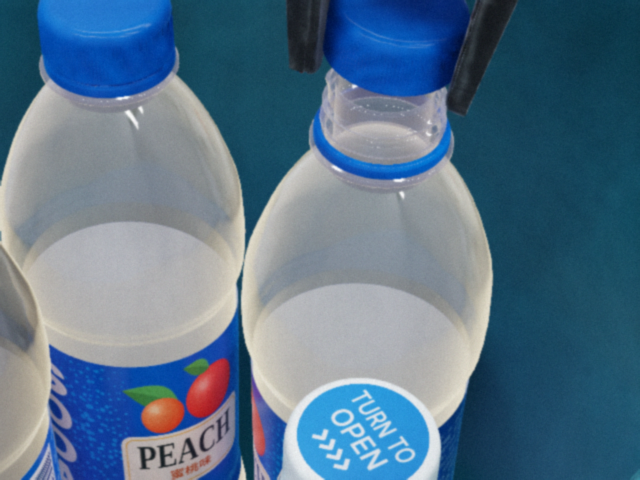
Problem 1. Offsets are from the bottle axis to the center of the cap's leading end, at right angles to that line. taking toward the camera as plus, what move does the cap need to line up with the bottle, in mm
+5.3 mm
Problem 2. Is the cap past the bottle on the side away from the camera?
Yes
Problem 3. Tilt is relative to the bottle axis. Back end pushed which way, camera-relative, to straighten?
Away from the camera.
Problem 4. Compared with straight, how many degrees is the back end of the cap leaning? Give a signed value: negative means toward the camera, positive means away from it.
-3°
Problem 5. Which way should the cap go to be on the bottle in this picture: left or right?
left
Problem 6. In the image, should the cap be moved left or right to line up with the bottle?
Left
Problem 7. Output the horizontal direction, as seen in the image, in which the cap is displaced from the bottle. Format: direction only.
right
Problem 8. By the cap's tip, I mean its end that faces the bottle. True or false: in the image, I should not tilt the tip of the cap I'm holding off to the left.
True
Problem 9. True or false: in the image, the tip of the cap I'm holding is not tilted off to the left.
False
